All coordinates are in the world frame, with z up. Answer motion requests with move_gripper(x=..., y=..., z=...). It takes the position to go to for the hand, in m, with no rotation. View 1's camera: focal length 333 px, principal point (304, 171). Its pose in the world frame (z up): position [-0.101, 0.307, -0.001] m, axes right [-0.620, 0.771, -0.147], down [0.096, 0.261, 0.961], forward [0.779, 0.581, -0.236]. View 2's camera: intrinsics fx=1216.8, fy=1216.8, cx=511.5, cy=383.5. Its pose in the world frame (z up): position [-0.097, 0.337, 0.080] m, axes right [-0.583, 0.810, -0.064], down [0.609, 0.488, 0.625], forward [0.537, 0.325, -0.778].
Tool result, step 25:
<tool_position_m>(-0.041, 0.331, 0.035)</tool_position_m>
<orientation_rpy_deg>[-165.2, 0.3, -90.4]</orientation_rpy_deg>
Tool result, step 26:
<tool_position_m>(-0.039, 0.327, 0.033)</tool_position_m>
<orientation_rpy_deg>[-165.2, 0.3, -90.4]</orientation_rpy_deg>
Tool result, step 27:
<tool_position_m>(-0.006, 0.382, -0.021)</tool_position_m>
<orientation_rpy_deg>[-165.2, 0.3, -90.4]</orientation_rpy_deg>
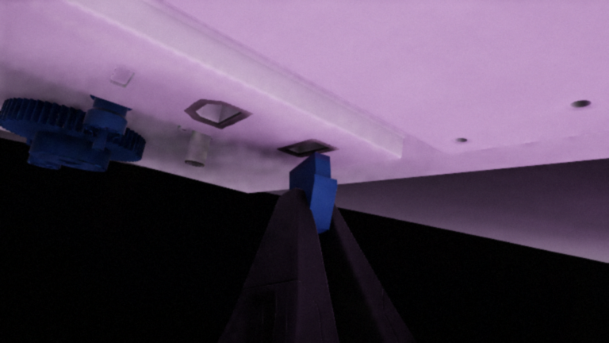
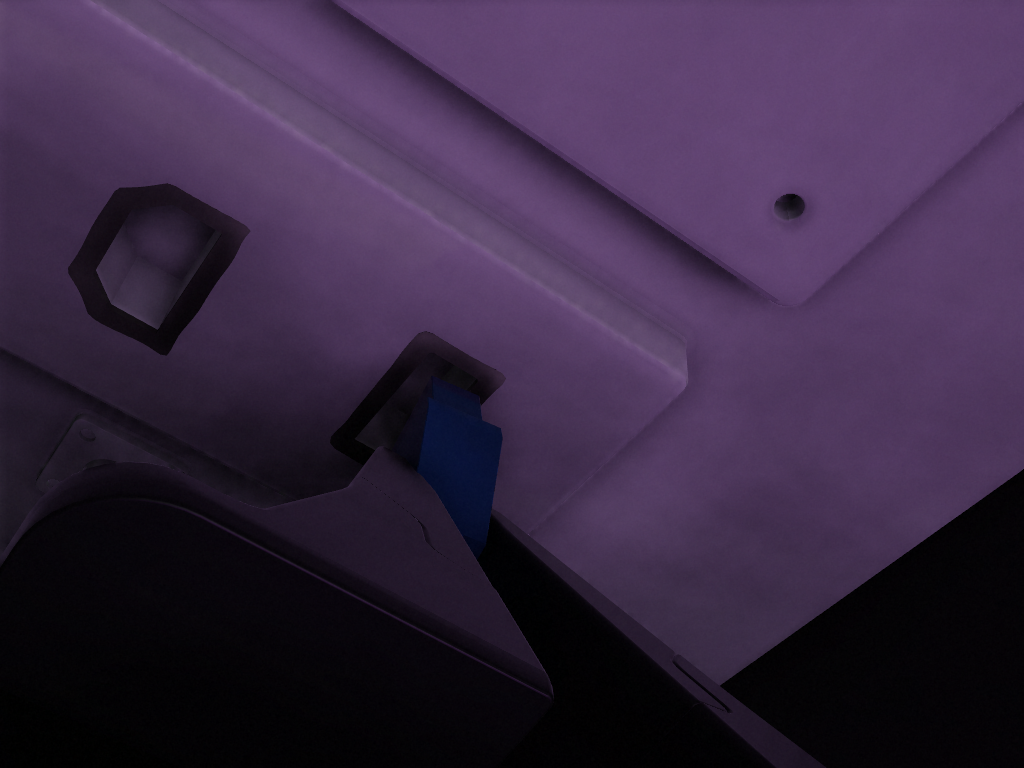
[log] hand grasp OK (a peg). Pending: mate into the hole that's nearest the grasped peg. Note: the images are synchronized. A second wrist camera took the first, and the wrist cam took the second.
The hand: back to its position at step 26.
move_gripper(x=-0.039, y=0.327, z=0.033)
